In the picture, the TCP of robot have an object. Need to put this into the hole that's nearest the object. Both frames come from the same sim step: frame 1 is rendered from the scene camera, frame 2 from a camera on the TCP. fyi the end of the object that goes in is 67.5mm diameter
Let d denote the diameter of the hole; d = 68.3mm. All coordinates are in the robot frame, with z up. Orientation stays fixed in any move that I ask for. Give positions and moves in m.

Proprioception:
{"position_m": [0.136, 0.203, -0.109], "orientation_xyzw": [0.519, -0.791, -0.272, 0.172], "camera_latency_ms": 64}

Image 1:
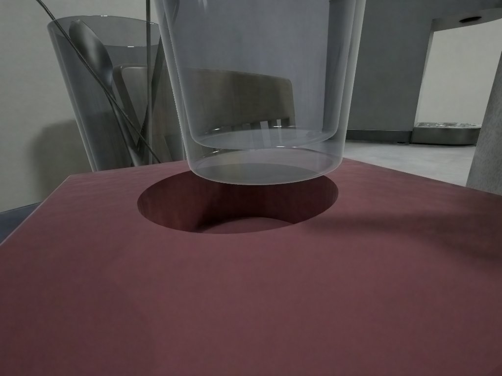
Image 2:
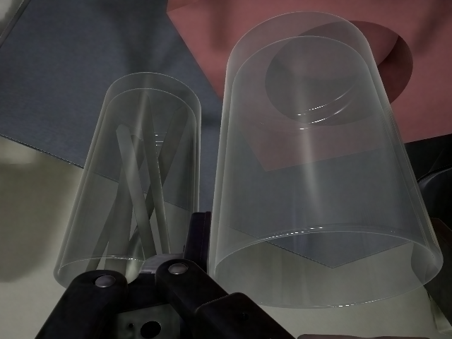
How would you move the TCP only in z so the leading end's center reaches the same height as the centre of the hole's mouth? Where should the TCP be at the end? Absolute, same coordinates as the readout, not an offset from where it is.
[0.136, 0.203, -0.112]

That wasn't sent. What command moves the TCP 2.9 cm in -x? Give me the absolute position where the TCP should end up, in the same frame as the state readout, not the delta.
[0.107, 0.203, -0.109]
